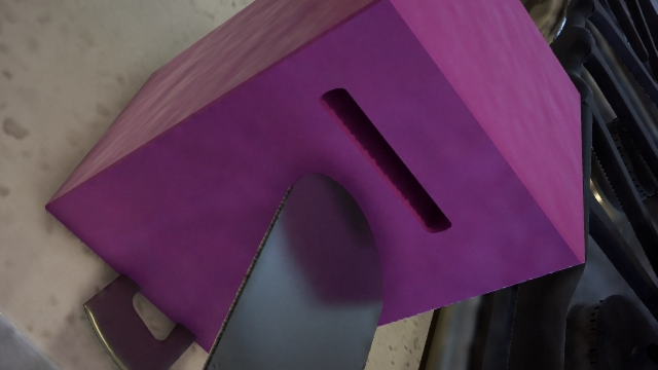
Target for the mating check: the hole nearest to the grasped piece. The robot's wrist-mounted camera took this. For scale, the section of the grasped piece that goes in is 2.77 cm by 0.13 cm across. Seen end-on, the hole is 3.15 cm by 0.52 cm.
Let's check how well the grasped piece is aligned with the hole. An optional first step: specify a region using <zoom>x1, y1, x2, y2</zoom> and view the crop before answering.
<zoom>230, 30, 570, 370</zoom>
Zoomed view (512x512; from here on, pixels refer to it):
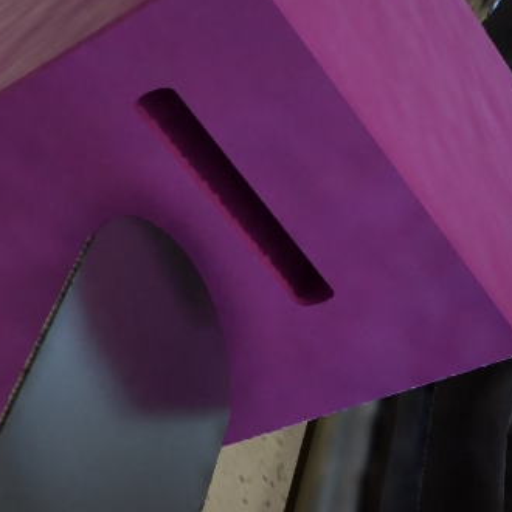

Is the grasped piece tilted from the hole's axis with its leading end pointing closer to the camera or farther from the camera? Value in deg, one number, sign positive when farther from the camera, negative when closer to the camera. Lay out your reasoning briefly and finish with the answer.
Leading end at (189, 265)
20 mm back along its center line: (134, 407)
If it were straight, that would be at (143, 406)
The difference has a component of 3.5 px farther from the camera
At about 6.86 px/mm, that's 3.5 / 6.86 = 0.5 mm
Its back end leans asin(0.5 / 20) = 1° that way, so its leading end points closer to the camera
Answer: -1

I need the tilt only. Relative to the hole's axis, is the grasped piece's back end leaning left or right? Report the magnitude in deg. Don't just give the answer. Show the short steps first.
Leading end at (189, 265)
20 mm back along its center line: (134, 407)
If it were straight, that would be at (143, 406)
The difference has a component of 8.1 px left
At about 10.83 px/mm, that's 8.1 / 10.83 = 0.7 mm
Its back end leans asin(0.7 / 20) = 2° that way, so its leading end points right
Answer: 2° left

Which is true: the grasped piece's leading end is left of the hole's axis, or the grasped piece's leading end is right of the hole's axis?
left

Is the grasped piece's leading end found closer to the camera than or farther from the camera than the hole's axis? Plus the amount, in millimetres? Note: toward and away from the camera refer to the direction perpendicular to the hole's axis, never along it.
6.0 mm farther

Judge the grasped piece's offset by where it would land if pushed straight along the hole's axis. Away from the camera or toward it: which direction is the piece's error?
Away from the camera.

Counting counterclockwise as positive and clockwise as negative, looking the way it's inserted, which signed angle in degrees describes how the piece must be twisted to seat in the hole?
9°

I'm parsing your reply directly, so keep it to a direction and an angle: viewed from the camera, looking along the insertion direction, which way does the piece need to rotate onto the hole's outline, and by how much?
counterclockwise 9°
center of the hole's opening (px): (237, 203)
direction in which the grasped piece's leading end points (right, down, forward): [0.28, -0.64, 0.72]
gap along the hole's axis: 4.8 mm
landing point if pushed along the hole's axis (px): (199, 236)
